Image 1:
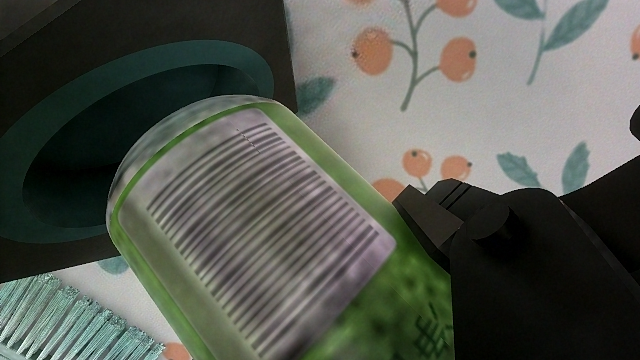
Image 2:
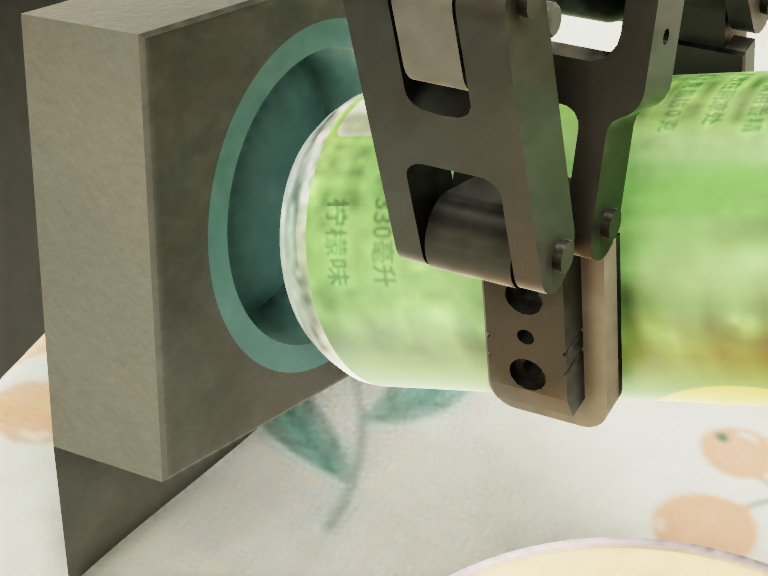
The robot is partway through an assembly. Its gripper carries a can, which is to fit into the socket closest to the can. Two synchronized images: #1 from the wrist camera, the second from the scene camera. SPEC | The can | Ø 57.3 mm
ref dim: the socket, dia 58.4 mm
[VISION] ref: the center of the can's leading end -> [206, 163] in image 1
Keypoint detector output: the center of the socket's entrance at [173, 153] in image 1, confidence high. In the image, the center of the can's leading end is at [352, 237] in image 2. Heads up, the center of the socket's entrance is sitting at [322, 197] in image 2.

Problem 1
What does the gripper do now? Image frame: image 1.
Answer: Swing the can's rear end 11° further from the camera, pivoting on its leading end. Shift the can 5 mm to the left and 7 mm nearer to the camera. Then guide it straight in.
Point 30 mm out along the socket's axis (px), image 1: [245, 239]
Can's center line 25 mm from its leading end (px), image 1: [259, 224]
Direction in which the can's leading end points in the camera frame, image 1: [-0.69, -0.68, 0.24]
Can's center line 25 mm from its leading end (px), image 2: [462, 237]
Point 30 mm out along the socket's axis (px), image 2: [452, 226]
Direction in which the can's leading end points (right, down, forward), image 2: [-0.83, -0.02, 0.56]
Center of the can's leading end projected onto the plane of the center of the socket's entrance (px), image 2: [333, 233]
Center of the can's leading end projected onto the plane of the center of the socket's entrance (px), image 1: [196, 152]
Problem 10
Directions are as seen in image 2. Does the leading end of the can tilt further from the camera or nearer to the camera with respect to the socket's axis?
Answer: Further
